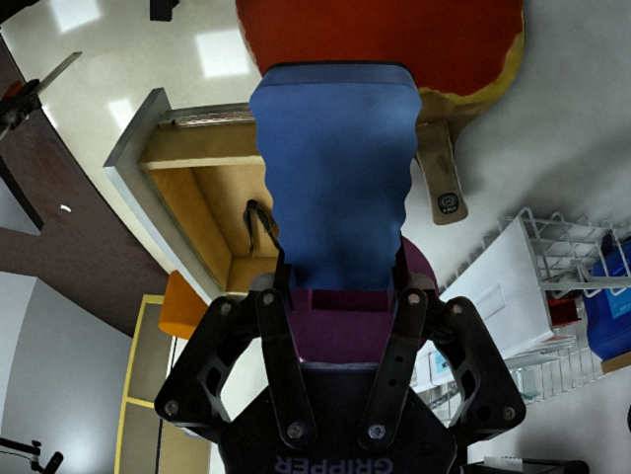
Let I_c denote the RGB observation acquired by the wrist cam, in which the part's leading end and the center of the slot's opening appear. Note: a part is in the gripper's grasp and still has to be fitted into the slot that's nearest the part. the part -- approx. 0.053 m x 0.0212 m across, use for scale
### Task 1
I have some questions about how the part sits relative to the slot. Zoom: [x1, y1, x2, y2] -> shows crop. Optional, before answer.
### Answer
[160, 0, 520, 360]
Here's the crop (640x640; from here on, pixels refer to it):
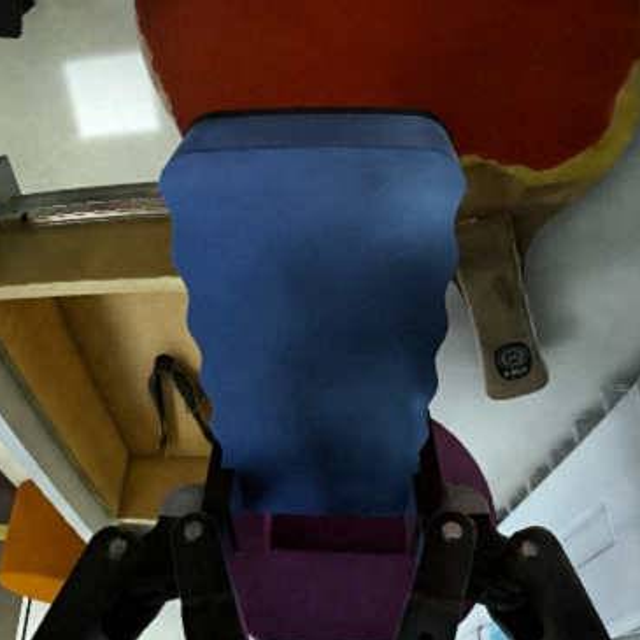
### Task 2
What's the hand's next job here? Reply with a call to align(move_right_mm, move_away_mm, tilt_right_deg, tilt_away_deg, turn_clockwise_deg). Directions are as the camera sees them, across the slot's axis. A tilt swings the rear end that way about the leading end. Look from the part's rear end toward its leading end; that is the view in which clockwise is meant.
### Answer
align(8.9, -1.7, 1, -9, 0)
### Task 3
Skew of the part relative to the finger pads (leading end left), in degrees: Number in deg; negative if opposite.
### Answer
+1
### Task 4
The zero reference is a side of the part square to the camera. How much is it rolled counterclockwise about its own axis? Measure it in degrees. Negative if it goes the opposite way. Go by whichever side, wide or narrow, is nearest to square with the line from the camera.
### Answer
-4
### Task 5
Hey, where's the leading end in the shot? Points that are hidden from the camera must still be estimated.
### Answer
(322,486)
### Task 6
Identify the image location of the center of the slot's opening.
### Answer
(349,517)
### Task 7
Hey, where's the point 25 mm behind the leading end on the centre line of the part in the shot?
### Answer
(321,432)
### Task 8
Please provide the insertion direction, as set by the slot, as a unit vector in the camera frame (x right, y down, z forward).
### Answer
[0.07, 0.54, 0.84]
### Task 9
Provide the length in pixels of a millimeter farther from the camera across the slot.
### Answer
2.8
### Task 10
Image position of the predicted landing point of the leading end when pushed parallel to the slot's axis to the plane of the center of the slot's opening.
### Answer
(322,511)
